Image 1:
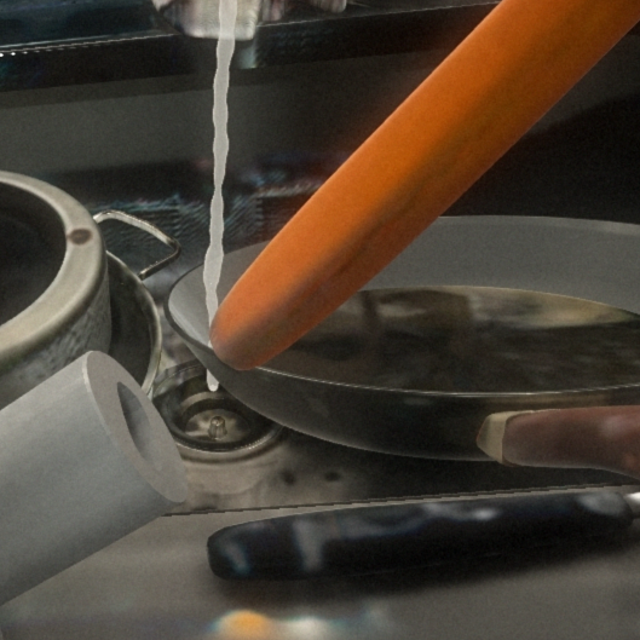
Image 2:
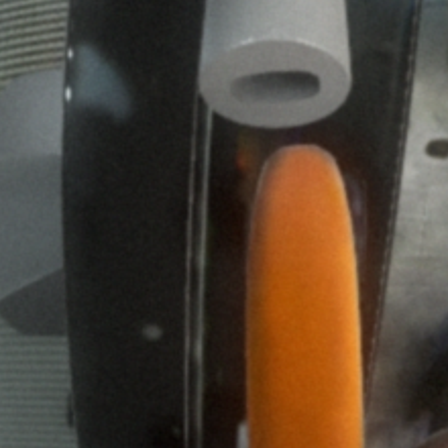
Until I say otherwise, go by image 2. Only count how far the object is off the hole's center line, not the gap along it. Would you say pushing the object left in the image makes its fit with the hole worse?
No

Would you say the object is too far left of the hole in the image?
No

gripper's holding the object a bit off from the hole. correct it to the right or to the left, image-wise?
to the left

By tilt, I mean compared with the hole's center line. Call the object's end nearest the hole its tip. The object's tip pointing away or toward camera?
away
